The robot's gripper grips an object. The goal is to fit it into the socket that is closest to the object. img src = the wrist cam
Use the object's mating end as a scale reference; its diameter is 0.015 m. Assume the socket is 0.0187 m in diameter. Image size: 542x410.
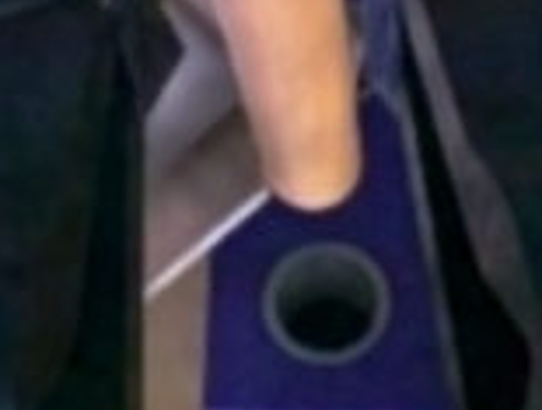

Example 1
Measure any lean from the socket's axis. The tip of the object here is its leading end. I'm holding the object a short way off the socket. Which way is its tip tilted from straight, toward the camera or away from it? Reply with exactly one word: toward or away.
away

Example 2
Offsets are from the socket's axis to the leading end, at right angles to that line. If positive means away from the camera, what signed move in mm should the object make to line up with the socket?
-7 mm

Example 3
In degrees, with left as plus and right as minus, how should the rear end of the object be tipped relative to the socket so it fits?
-3°
